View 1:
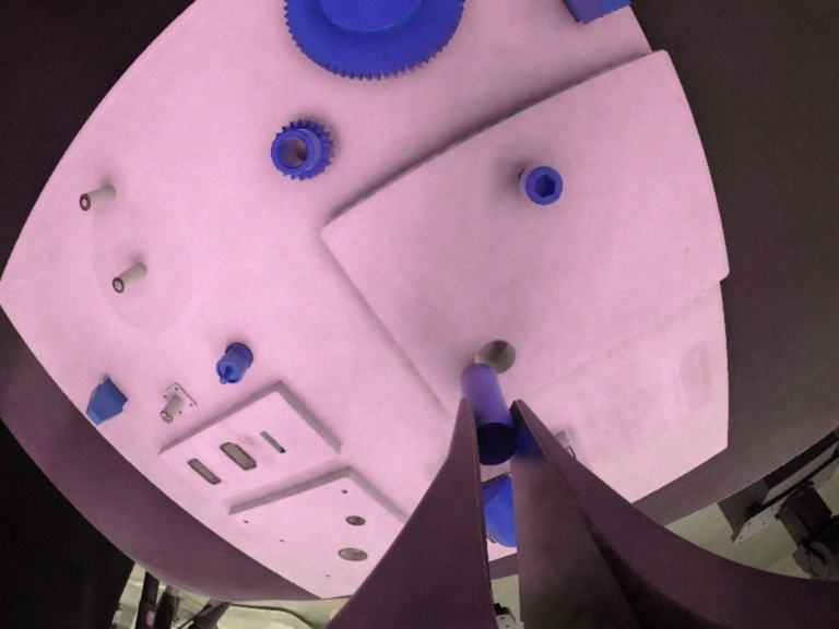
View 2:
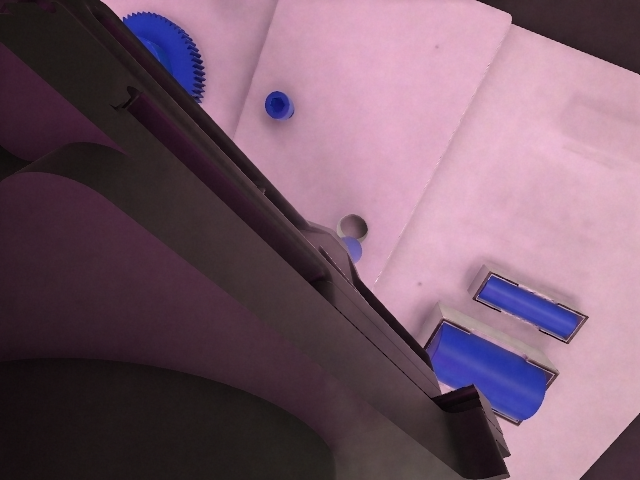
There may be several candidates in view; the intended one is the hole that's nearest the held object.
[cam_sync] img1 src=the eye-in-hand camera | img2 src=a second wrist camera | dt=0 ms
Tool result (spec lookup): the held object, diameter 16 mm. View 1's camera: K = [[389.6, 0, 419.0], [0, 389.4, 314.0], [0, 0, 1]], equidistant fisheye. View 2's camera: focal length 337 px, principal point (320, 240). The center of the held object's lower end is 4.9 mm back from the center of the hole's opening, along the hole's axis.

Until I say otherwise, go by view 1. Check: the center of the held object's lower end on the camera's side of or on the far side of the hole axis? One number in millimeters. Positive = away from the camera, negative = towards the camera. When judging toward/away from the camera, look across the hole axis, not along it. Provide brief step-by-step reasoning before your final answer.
View 1: leading end at (478, 380), hole at (495, 357)
View 2: leading end at (348, 250), hole at (352, 229)
Let g be the gap along the axis, d the offset away from view 1's camera, and s the offset to the right in view 1
s ≈ -9.5 mm
In view 1 it looks 6.6 mm out along the axis: 0.58 g + 0.82 d + 0.04 s = 6.6
In view 2 it looks 3.2 mm across the axis (right is positive): 0.98 d + 0.19 s = 3.2
Solving: g = 4.8 mm, d = 5.1 mm
Answer: 5.1

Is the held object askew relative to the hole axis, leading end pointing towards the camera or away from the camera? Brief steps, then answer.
Leading end at (478, 380)
30 mm back along its center line: (486, 415)
If it were straight, that would be at (490, 430)
The difference has a component of 13.8 px towards the camera
At about 2.04 px/mm, that's 13.8 / 2.04 = 6.8 mm
Its rear end leans asin(6.8 / 30) = 13° that way, so its leading end points away from the camera
Answer: Away

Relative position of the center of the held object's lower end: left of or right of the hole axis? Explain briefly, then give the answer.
Leading end at (478, 380), hole at (495, 357)
Gap along the axis ≈ 4.9 mm
Pushed straight in, it lands at (476, 373)
Its miss has a component of 22.6 px left
Scale that way ≈ 2.38 px/mm
Offset = 22.6 / 2.38 = 9.5 mm
Answer: Left
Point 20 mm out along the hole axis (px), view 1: (505, 387)
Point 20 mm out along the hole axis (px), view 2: (348, 237)
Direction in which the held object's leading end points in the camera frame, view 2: [0.36, -0.07, 0.93]
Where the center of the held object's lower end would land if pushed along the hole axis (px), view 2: (349, 248)
